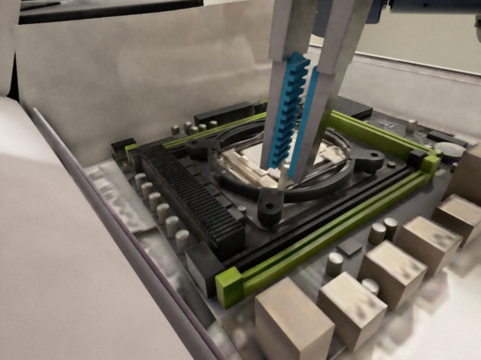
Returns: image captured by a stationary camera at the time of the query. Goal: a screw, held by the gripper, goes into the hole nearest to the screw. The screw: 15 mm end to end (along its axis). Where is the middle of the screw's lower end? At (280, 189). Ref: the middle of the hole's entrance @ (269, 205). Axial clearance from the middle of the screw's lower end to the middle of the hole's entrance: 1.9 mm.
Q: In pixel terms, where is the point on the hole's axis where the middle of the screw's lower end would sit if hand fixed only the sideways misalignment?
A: (269, 202)

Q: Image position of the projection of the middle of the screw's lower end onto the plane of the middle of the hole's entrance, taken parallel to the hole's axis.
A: (280, 192)

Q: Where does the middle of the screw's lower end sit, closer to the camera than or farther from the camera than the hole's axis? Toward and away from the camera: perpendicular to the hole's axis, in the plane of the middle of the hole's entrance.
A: farther

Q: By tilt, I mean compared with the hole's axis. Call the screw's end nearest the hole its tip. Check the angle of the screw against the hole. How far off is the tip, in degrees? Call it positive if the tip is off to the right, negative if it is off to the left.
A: -8°

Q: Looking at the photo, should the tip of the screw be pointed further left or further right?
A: It should be pointed further right.
